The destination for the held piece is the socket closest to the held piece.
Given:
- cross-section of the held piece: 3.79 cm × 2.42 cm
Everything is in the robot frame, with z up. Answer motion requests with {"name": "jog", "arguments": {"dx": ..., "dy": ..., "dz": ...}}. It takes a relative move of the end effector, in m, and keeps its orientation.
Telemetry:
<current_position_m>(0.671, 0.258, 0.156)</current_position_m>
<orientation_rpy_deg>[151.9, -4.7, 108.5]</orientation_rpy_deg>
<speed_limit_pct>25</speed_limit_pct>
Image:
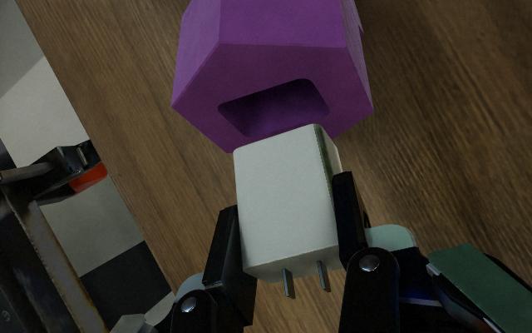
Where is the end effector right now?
(0.671, 0.258, 0.156)
